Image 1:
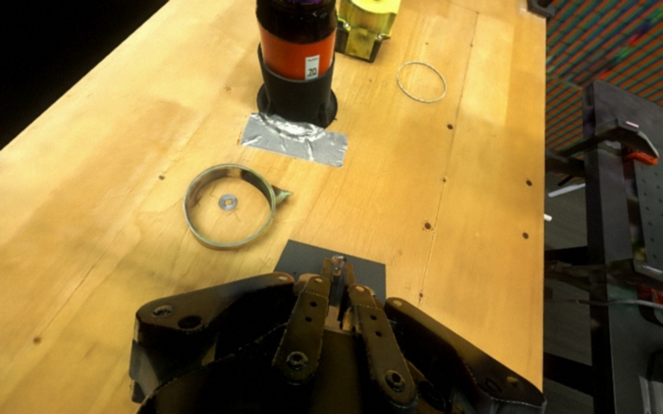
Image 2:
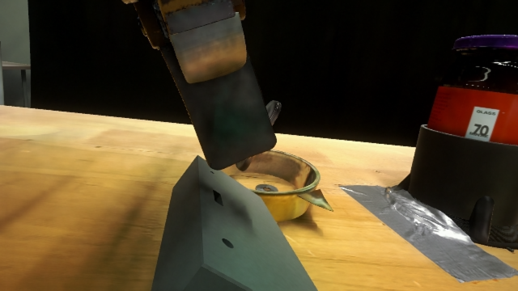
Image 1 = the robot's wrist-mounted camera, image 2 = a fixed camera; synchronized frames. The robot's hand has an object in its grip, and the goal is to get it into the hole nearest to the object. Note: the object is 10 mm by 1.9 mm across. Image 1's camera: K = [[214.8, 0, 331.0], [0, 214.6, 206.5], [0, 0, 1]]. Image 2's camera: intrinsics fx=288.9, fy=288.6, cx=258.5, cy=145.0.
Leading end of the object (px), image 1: (334, 274)
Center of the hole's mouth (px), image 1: (331, 282)
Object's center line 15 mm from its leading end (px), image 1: (337, 264)
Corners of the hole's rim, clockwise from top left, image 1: (324, 279), (339, 282), (338, 286), (324, 282)
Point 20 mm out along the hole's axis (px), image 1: (336, 267)
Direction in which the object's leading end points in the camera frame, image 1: [-0.15, 0.68, 0.72]
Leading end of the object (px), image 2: (238, 168)
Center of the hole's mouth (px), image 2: (217, 197)
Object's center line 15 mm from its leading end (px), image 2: (260, 130)
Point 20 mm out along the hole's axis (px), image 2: (253, 150)
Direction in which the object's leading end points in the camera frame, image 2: [-0.49, 0.87, 0.07]
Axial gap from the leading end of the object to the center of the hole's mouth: 1.2 cm
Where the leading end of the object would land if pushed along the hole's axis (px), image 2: (217, 197)
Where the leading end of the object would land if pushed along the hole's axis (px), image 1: (331, 283)
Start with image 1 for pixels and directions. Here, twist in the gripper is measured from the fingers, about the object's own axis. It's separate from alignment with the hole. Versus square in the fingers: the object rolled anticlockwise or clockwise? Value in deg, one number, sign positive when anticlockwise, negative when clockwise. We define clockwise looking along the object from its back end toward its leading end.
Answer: +3
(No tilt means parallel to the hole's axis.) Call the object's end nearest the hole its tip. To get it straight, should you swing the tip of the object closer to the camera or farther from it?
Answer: closer
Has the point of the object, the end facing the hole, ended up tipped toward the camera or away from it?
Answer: Away from it
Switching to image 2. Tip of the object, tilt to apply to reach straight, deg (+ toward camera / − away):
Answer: 3°
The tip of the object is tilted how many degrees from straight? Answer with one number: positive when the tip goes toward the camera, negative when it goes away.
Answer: -3°
